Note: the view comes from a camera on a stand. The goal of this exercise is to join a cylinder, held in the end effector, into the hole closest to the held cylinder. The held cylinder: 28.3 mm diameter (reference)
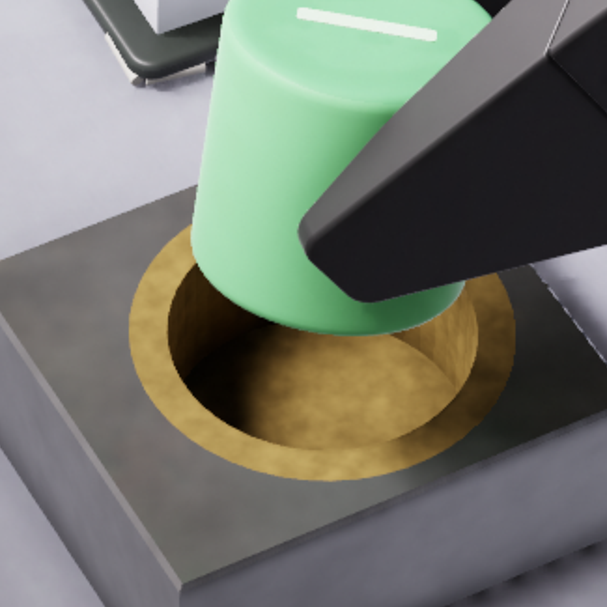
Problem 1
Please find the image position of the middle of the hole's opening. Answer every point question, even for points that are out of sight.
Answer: (322, 330)
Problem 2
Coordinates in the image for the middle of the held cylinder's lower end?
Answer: (327, 262)
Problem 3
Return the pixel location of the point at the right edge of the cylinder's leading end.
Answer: (465, 280)
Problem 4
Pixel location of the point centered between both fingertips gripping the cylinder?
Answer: (292, 197)
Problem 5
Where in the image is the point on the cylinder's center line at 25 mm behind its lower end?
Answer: (362, 54)
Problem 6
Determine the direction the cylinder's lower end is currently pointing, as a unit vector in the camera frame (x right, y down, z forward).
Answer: [-0.12, 0.83, 0.54]
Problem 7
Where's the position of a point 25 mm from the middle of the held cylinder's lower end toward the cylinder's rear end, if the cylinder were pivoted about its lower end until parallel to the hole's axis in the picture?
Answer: (334, 94)
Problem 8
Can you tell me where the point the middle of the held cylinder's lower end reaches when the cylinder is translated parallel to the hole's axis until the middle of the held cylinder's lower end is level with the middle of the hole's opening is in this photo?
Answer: (322, 382)
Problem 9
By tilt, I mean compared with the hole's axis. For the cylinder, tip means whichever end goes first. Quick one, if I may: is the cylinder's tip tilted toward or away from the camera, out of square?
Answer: Toward
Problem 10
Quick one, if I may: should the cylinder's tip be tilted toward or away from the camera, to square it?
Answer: Away
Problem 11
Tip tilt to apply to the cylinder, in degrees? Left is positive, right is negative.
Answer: -6°
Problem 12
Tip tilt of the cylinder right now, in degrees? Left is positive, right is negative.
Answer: +6°
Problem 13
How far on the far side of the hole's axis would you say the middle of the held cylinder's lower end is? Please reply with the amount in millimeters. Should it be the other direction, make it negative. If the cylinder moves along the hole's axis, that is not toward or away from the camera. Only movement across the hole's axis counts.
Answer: -7.2
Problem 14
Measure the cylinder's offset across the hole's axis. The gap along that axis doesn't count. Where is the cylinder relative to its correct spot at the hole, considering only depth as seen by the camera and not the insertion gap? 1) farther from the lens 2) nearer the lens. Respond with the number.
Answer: 2
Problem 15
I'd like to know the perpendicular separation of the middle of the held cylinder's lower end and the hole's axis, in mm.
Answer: 7.2 mm
